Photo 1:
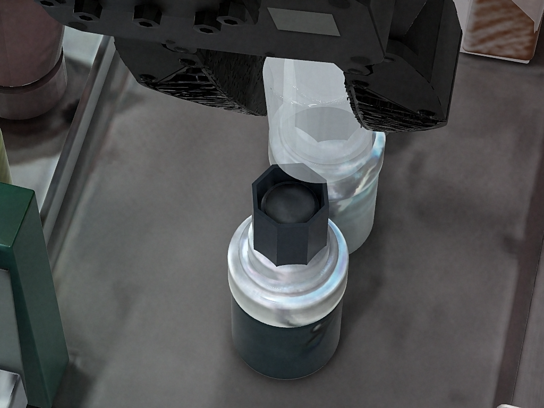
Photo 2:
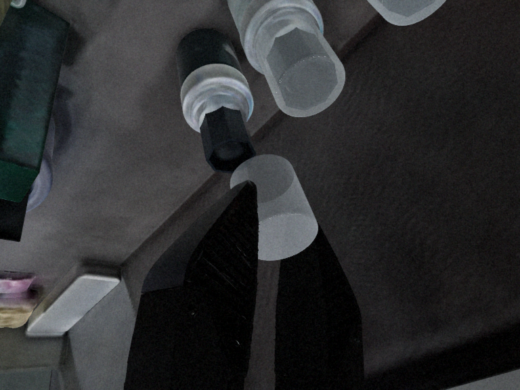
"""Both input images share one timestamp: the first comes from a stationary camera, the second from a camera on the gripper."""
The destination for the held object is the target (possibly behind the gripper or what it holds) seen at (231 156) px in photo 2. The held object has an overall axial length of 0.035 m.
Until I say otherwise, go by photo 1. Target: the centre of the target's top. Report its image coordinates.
(290, 195)

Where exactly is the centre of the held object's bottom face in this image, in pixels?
(321, 144)

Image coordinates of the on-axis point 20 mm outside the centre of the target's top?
(291, 160)

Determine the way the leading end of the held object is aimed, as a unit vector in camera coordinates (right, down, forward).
[0.08, 0.62, 0.78]

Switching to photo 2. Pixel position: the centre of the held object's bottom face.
(262, 180)

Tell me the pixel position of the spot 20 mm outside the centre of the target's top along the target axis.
(239, 187)

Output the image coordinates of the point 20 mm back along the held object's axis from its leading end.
(272, 211)

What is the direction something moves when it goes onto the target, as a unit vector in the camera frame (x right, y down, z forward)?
[-0.23, -0.79, 0.57]

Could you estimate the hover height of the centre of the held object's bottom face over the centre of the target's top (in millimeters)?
19 mm

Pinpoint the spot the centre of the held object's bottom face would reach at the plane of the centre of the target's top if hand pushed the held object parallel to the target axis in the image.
(253, 151)

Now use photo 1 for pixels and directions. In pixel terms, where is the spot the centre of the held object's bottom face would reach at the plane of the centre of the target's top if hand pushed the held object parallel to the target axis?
(319, 178)

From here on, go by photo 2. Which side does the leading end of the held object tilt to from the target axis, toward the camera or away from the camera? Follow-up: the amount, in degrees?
Away, 8 deg

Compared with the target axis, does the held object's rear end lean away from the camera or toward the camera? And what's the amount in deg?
Toward, 8 deg
